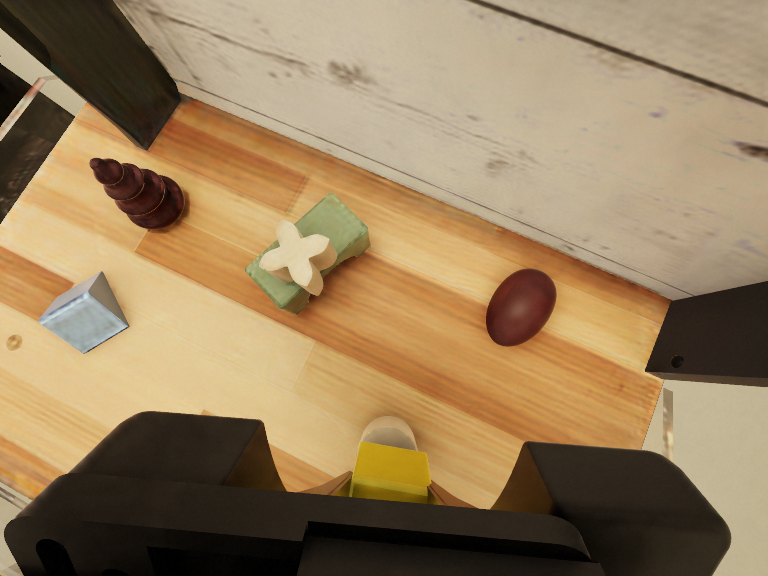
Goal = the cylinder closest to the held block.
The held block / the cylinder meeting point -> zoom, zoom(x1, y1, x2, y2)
zoom(270, 400, 440, 570)
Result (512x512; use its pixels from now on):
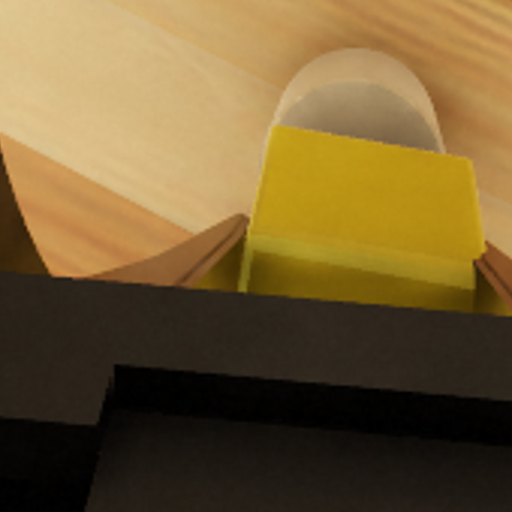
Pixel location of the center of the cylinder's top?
(353, 179)
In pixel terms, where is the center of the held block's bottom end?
(356, 236)
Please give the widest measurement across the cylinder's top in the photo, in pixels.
206
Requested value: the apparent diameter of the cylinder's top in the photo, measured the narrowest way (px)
191
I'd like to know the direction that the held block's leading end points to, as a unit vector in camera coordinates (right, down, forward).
[0.04, -0.02, 1.00]
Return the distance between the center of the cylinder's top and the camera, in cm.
17.9 cm
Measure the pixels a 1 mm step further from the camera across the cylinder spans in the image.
7.1
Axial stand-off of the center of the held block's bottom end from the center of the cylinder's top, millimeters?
Can't tell exactly from nearly end-on: roughly 2 to 21 mm. A look from the side would settle it.
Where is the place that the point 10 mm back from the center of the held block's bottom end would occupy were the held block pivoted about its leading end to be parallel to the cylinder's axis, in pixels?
(355, 260)
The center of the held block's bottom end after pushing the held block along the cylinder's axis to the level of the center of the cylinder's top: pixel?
(356, 223)
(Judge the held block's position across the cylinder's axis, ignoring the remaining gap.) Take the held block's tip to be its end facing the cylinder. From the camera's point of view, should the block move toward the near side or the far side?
Toward the near side.
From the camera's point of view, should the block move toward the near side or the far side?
Toward the near side.
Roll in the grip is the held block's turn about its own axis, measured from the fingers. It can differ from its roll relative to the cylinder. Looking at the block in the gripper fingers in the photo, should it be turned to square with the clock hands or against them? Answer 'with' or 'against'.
against
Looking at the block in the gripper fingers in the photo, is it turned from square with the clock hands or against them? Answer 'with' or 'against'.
with
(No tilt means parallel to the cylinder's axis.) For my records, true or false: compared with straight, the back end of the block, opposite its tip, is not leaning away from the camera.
False
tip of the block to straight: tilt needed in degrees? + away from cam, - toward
+12.5°
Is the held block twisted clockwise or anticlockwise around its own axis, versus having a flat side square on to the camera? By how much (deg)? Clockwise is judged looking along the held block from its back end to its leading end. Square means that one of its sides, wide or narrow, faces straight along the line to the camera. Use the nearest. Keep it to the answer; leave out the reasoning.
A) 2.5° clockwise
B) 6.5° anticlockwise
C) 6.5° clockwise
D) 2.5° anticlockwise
C
